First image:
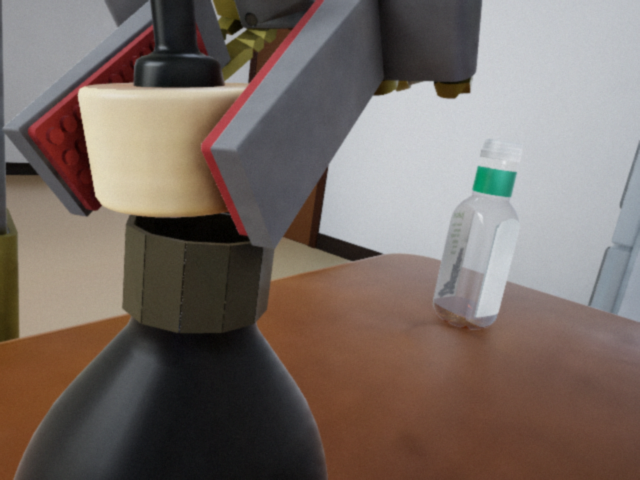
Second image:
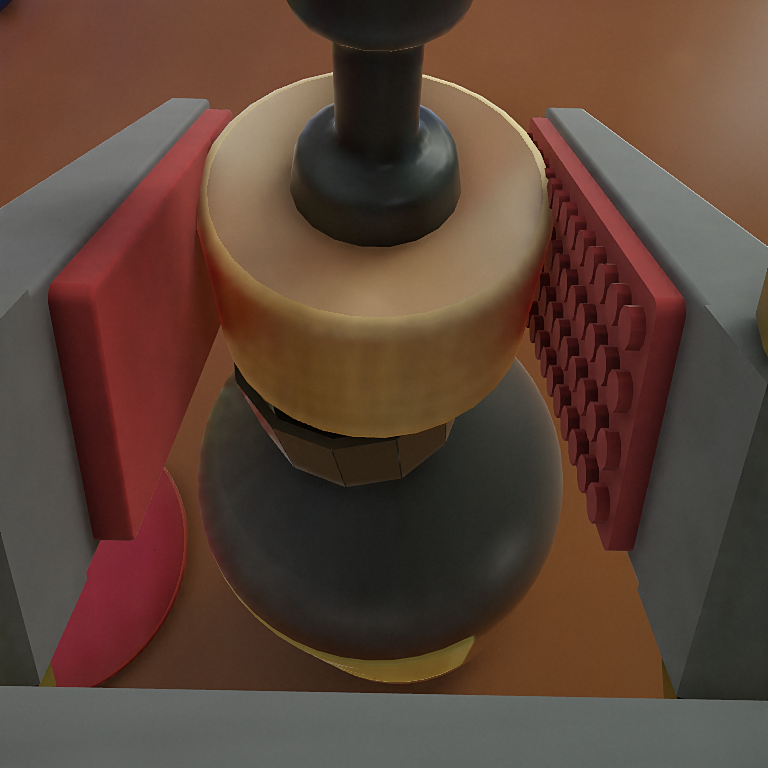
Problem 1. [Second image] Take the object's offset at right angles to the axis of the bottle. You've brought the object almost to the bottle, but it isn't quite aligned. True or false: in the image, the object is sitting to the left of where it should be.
False
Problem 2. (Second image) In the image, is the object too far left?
No
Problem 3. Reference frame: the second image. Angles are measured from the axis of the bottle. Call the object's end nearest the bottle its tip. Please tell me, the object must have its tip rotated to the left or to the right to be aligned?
To the right.
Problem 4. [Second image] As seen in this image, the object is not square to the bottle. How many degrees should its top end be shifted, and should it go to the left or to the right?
6.0 degrees, to the left
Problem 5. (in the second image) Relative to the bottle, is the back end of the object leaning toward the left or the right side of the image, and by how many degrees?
Toward the right side, 6.0 degrees
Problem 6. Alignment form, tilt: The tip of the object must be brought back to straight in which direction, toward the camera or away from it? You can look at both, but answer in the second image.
The tip must be brought back 8.8° away from the camera.
